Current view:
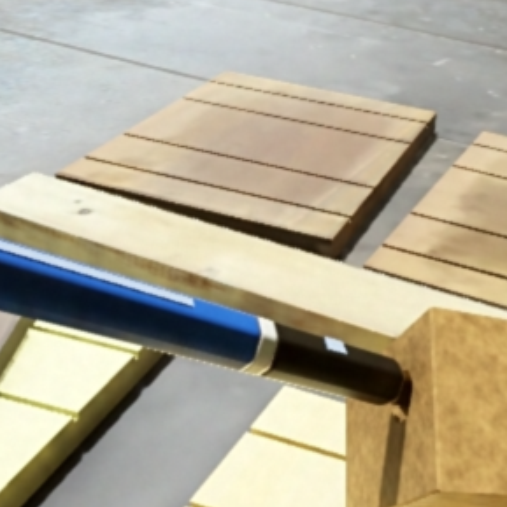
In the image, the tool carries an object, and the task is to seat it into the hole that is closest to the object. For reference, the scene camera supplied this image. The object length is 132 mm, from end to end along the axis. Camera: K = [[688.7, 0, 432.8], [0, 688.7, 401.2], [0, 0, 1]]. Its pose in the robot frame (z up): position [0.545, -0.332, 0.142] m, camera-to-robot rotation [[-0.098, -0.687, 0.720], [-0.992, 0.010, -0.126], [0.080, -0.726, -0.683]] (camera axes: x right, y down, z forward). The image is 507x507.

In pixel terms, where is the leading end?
[395, 384]

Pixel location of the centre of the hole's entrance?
[401, 396]

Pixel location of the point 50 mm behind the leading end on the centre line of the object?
[57, 291]

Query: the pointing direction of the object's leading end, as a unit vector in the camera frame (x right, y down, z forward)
[0.78, 0.21, 0.59]

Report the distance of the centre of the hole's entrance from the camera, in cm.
11.2 cm

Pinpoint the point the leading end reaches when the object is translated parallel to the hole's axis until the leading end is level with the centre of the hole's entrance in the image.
[401, 385]

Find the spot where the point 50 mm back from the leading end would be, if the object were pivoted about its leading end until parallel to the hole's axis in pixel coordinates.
[45, 343]

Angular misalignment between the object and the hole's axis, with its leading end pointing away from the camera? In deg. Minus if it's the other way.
11

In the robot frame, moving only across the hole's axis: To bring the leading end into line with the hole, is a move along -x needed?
Yes

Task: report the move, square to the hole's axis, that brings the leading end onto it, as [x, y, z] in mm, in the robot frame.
[-1.5, 0.1, -1.0]

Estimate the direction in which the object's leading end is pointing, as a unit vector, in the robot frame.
[0.21, -0.84, -0.49]

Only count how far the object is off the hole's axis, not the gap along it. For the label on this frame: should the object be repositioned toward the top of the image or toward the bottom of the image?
Bottom
